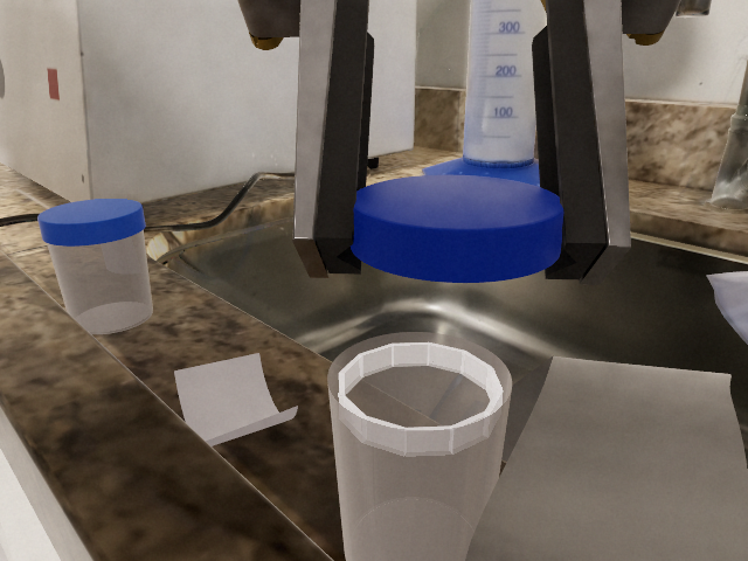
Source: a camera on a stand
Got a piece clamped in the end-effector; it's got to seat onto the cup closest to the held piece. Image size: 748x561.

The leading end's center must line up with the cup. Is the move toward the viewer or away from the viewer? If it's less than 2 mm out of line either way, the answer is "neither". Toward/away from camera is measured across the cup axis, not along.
toward
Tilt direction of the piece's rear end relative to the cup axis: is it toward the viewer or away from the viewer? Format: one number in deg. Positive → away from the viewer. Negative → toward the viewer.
-0.4
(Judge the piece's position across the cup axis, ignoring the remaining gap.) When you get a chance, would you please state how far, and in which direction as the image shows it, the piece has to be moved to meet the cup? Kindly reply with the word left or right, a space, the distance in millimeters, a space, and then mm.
left 7 mm
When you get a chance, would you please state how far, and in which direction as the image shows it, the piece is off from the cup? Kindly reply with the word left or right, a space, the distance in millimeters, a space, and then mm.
right 7 mm
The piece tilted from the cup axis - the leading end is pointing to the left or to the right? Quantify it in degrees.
0.1° left
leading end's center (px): [453, 242]
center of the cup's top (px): [418, 381]
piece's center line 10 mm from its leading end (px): [455, 198]
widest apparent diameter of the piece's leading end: 209 px
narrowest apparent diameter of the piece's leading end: 69 px
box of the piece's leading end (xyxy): [350, 213, 559, 282]
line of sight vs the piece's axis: 71.0°
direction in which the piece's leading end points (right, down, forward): [0.01, 0.92, 0.39]
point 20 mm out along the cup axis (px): [420, 305]
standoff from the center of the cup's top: 34 mm
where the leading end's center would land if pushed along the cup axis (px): [447, 376]
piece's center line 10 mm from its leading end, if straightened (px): [454, 198]
